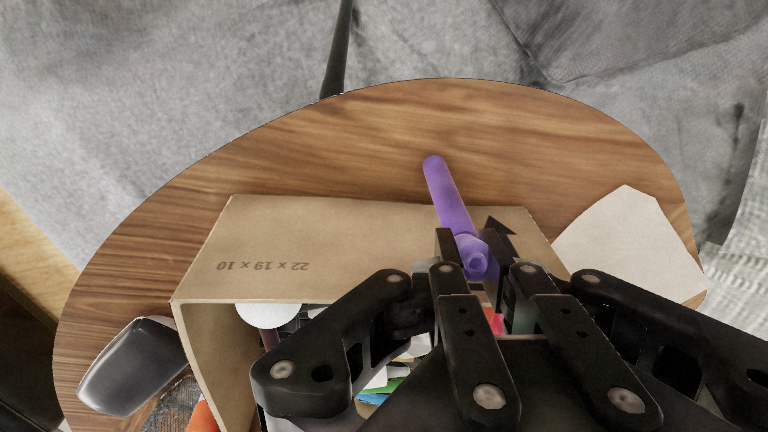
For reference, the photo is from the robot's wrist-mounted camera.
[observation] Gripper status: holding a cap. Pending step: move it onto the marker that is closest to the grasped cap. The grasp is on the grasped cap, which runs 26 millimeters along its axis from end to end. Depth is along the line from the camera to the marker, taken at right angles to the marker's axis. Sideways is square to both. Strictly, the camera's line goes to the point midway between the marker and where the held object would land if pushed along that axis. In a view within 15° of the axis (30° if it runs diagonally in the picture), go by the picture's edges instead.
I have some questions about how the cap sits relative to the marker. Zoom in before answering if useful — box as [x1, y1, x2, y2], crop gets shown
[350, 150, 510, 310]
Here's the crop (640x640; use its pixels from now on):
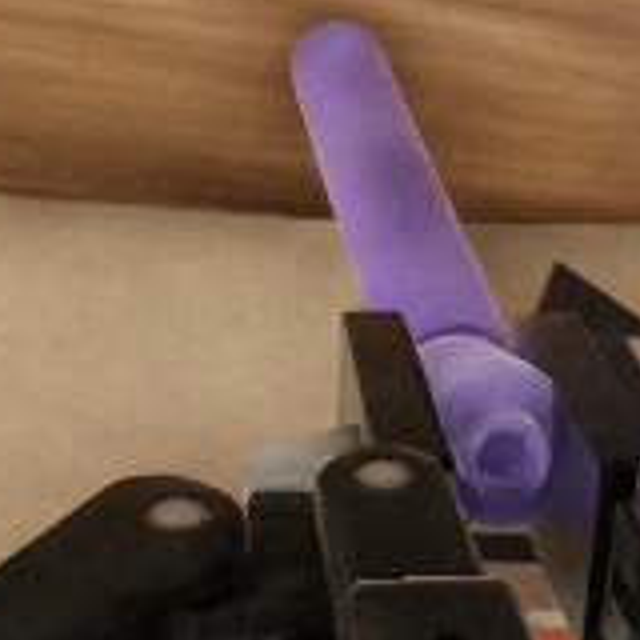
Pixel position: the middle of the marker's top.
(455, 371)
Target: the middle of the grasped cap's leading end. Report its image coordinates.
(454, 398)
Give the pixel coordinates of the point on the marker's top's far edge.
(470, 413)
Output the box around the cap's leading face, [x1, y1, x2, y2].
[388, 333, 522, 462]
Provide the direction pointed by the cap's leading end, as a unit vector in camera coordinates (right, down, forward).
[0.03, -0.16, 0.99]
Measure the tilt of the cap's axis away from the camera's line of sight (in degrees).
17.8 degrees
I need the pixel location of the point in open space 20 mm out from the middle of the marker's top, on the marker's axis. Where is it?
(493, 477)
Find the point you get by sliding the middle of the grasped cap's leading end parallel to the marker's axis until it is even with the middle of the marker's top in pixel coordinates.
(428, 321)
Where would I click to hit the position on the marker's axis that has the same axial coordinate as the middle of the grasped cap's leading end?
(484, 450)
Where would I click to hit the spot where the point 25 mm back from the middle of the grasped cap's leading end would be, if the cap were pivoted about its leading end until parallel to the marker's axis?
(508, 553)
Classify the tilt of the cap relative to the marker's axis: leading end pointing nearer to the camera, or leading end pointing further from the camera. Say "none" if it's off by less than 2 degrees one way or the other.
further
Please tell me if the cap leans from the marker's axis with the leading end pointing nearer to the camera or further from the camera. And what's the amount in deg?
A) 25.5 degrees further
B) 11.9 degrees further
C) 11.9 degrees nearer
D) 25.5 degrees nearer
A
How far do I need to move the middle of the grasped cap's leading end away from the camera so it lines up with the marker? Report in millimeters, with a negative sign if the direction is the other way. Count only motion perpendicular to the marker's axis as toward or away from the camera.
10
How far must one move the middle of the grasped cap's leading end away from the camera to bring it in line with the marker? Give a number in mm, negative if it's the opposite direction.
10
